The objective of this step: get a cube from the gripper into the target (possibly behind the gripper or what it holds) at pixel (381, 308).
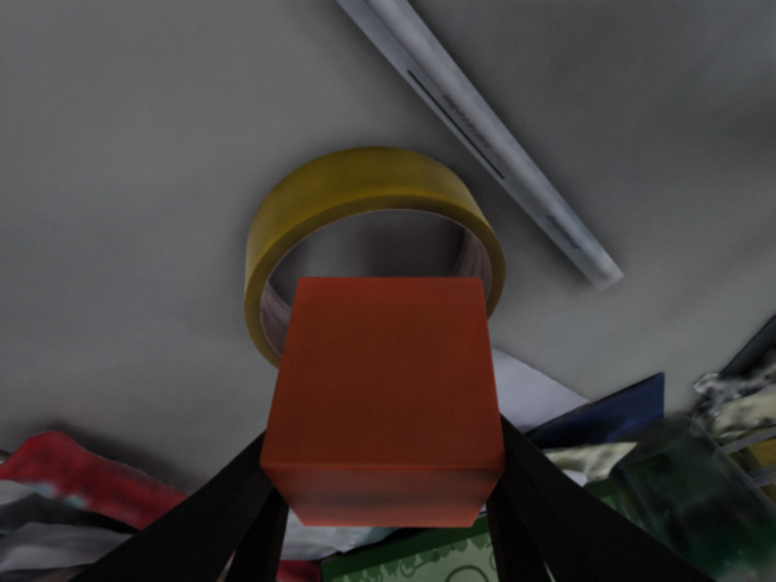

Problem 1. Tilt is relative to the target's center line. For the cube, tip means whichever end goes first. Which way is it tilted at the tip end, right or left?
right
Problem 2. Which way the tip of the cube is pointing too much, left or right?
It points too much to the right.
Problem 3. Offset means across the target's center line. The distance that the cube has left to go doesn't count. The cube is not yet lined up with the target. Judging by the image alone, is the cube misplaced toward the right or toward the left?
Toward the right
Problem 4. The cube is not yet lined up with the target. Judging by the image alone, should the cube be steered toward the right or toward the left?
Toward the left
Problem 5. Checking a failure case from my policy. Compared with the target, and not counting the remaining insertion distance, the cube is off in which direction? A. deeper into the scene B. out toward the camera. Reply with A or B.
B
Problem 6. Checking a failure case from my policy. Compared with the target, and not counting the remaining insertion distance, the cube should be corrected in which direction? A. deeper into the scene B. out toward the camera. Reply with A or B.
A
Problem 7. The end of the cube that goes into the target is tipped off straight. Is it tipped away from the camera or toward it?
toward
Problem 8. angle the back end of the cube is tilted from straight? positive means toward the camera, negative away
-6°
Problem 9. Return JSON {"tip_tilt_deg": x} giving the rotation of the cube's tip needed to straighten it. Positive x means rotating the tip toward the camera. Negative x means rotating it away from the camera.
{"tip_tilt_deg": -6}
